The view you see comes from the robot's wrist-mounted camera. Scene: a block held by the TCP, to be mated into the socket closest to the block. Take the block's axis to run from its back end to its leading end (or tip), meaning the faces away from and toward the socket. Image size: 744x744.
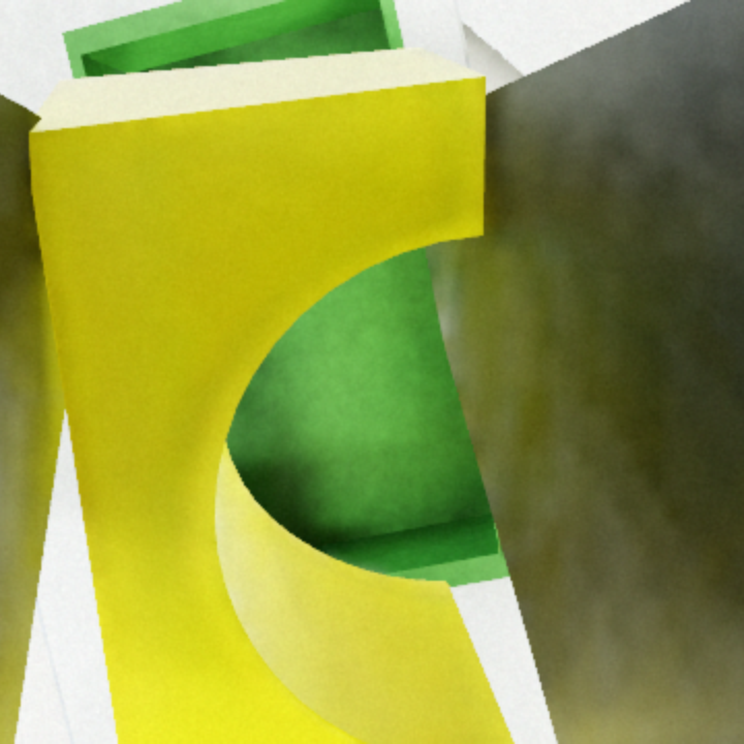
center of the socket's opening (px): (291, 303)
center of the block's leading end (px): (272, 398)
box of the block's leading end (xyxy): [64, 46, 451, 702]
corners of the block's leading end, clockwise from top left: (64, 78), (415, 46), (451, 670), (149, 702)
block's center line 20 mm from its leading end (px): (282, 476)

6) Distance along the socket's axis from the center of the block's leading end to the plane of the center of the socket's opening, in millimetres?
Can't tell exactly from nearly end-on: about 13 to 28 mm. A side view would help.
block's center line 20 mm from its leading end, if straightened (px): (230, 435)
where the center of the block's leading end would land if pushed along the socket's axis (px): (308, 367)

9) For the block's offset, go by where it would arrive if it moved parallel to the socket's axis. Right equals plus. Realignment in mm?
-2 mm

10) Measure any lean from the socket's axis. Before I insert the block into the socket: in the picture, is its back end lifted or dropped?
Dropped

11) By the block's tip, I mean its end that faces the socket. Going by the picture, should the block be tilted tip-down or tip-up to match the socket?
tip-down

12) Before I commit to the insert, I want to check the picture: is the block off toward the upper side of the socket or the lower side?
It's off toward the lower side in the picture.

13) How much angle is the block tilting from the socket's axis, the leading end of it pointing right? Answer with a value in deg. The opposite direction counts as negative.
-12

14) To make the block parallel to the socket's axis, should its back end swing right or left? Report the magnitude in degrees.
12° left

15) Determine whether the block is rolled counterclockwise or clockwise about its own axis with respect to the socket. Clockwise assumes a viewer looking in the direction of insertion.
clockwise

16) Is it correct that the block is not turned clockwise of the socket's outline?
No
